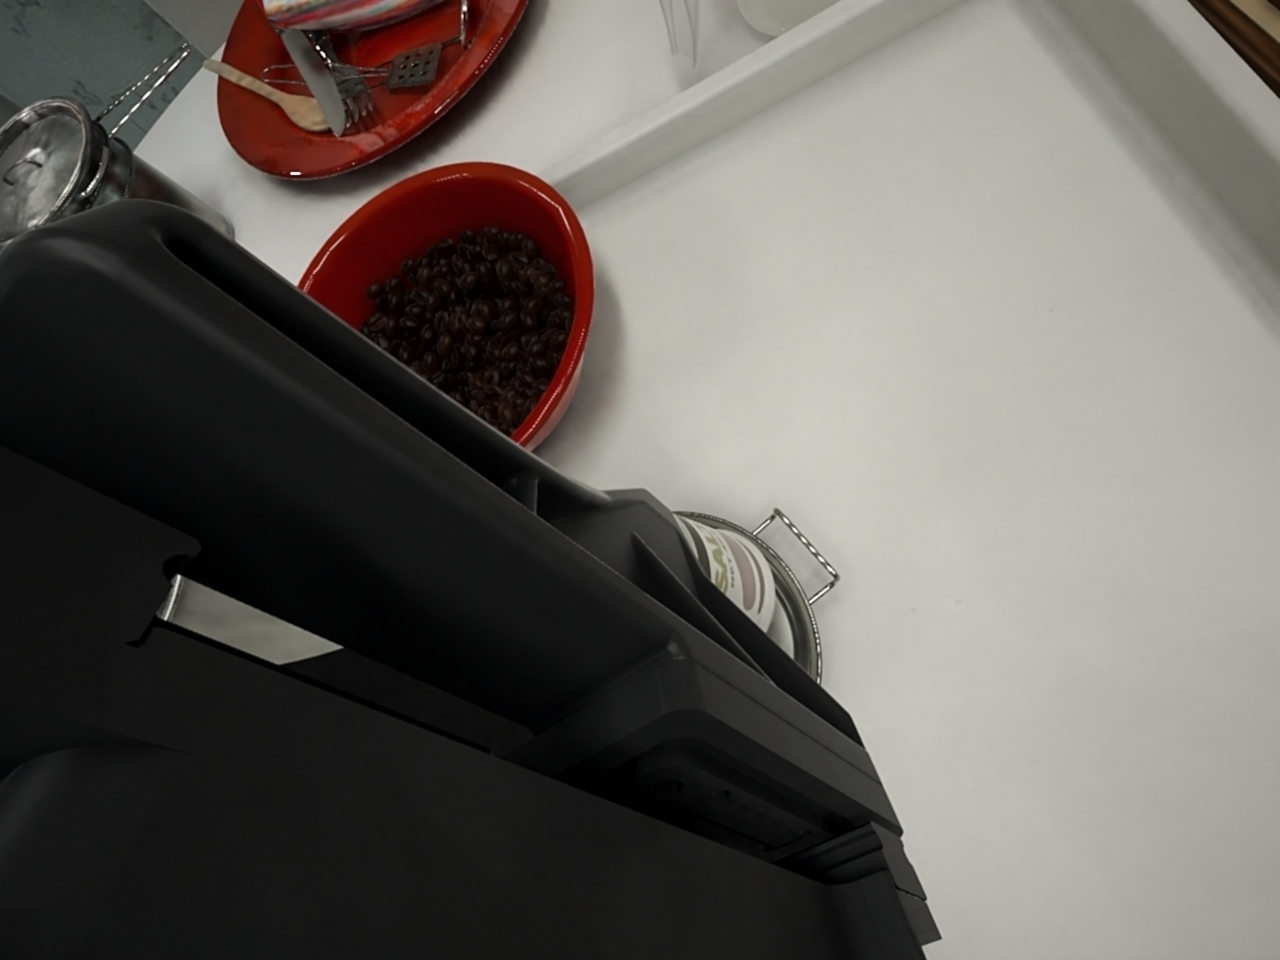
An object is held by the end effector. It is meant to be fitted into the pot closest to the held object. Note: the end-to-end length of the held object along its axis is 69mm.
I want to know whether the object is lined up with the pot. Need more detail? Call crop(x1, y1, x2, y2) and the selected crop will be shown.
crop(360, 200, 1120, 960)
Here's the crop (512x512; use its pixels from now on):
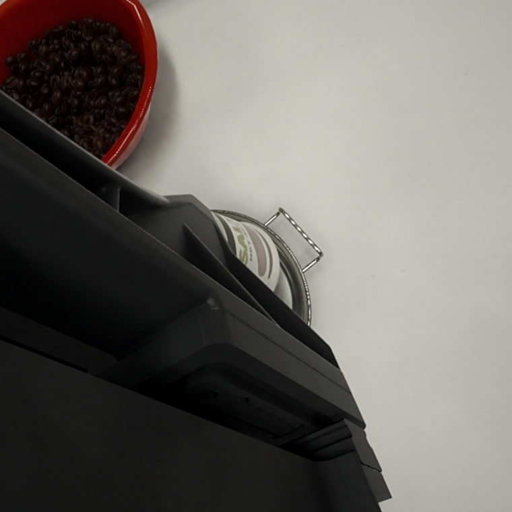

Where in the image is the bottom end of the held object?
(236, 266)

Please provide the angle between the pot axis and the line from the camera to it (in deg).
15 deg

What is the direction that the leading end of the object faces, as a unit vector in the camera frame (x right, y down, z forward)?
[0.55, 0.29, 0.79]

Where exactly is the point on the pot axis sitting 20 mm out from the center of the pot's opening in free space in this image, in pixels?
(199, 306)

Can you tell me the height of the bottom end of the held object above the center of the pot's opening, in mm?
7.5 mm

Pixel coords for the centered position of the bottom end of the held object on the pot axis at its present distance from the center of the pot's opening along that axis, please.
(206, 304)

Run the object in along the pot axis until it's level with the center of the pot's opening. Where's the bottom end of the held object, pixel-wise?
(239, 267)

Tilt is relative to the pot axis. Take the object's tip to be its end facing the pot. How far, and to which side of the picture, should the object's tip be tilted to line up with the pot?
15° to the left

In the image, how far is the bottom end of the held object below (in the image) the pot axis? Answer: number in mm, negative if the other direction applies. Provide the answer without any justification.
-18.3

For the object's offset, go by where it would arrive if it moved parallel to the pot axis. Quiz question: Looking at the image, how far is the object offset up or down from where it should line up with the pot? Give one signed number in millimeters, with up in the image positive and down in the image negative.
+18.3 mm

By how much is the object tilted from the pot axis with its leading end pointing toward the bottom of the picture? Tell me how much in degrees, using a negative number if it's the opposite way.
6

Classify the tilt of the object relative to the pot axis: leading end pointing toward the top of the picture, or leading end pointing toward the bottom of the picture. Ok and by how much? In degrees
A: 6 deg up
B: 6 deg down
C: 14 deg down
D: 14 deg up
B

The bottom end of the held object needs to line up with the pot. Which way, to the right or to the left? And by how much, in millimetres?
left, 15.5 mm

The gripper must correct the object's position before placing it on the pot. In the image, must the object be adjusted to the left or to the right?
To the left
